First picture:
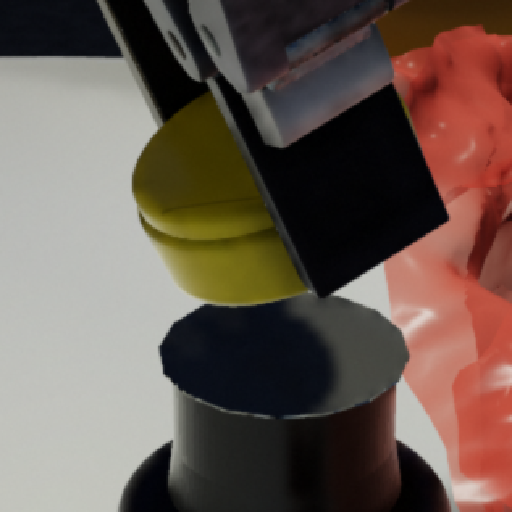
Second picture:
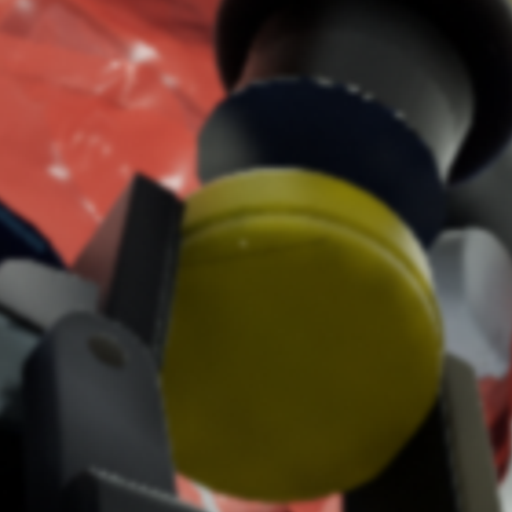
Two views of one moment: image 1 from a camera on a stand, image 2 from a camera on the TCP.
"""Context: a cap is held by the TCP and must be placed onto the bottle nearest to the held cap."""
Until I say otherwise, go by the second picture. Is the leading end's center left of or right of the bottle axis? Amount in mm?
1.6 mm right
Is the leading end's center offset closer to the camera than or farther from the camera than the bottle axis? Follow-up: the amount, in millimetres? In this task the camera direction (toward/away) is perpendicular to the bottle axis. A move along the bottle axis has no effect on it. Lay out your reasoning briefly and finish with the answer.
The second picture: leading end at (280, 307), bottle at (318, 184)
The first picture: leading end at (297, 218), bottle at (284, 351)
Let g be the gap along the axis, d the offset away from the second picture's camera, and s the offset to the right in the second picture
s ≈ 1.6 mm
In the second picture it looks 16.3 mm out along the axis: 0.69 g + 0.72 d = 16.3
In the first picture it looks 2.0 mm across the axis (right is positive): 0.77 d - 0.64 s = 2.0
Solving: g = 19.5 mm, d = 3.9 mm
Answer: 3.9 mm farther
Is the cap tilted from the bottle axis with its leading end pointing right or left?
left
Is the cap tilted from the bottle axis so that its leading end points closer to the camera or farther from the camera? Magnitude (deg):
19 deg farther
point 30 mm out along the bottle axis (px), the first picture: (283, 164)
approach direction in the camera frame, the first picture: [0.00, 0.85, 0.53]
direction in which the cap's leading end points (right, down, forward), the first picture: [0.35, 0.76, 0.55]
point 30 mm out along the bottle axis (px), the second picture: (251, 342)
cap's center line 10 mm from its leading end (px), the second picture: (278, 351)
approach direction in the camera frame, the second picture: [0.27, -0.57, 0.78]
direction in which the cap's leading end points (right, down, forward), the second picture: [0.00, -0.37, 0.93]
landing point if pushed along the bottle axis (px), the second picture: (321, 208)
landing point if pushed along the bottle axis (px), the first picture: (297, 337)
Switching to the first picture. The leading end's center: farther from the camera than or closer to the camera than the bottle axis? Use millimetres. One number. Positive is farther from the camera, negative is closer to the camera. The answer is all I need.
3.8
